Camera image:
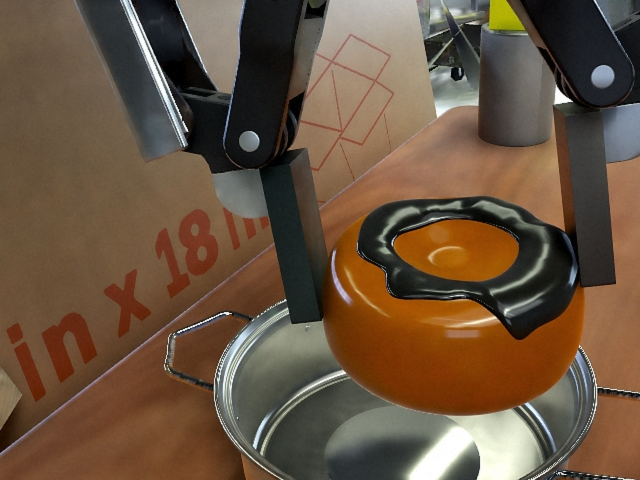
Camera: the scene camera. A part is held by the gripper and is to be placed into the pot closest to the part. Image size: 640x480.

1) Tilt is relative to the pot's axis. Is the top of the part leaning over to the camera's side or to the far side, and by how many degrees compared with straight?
To the camera's side, 4 degrees.
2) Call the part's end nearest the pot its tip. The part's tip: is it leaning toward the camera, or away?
away
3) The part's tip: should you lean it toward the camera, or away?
toward
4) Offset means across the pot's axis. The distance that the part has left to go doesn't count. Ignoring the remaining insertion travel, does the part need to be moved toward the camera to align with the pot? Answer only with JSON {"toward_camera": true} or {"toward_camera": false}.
{"toward_camera": false}
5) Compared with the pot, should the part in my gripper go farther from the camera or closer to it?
It should go farther from the camera.
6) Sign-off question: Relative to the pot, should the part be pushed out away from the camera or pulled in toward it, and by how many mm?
Out away from the camera, 8.6 mm
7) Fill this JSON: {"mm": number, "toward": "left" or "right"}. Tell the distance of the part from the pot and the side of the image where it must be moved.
{"mm": 12.2, "toward": "left"}
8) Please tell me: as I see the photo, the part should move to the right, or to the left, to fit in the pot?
To the left
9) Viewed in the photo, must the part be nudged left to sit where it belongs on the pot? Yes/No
Yes
